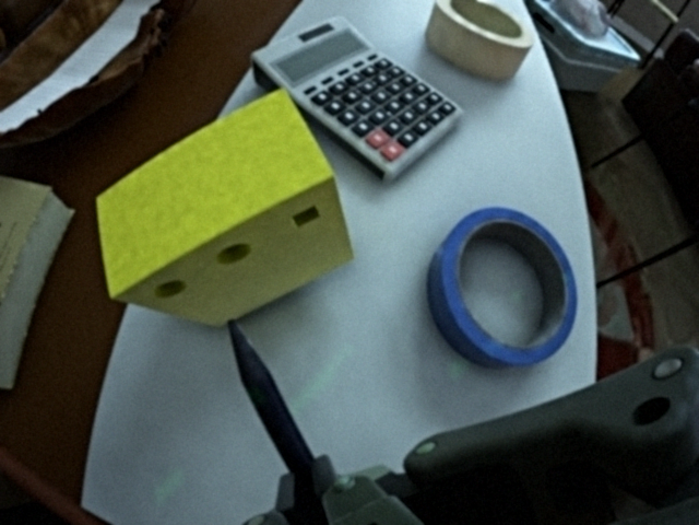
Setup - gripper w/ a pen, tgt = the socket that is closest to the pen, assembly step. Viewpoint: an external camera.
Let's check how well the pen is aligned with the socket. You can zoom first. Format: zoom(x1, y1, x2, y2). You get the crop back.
zoom(110, 240, 330, 460)
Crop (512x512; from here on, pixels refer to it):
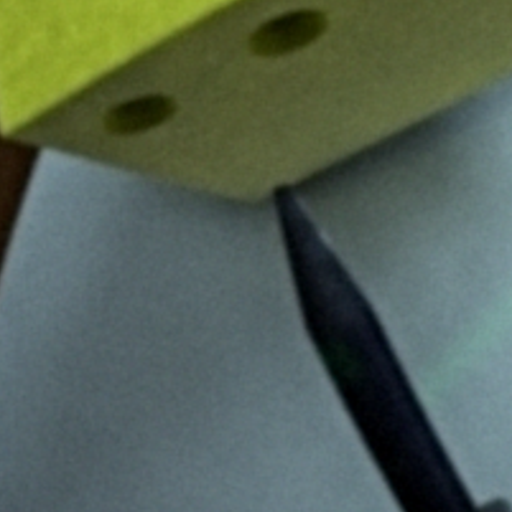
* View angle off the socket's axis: 64 degrees
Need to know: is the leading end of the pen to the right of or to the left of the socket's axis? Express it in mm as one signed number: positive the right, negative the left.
-8.6
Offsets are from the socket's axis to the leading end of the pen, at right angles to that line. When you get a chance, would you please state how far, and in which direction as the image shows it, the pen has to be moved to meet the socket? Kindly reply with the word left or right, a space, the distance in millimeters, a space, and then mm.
right 8.6 mm
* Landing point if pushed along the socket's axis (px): [234, 62]
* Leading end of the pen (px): [279, 185]
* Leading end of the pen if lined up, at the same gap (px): [336, 157]
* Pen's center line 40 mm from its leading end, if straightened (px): [403, 465]
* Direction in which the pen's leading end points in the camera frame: [-0.40, -0.91, 0.05]
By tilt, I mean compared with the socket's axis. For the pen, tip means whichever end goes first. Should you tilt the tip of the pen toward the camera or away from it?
away
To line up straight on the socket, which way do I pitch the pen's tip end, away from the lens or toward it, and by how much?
Away from the lens, 14°
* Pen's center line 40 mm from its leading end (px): [405, 448]
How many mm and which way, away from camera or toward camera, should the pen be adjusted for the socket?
2.6 mm toward the camera.
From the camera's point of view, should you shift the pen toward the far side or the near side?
The near side
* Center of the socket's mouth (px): [288, 34]
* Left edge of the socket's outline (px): [245, 49]
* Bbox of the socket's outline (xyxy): [246, 9, 329, 57]
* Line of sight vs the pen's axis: 88 degrees
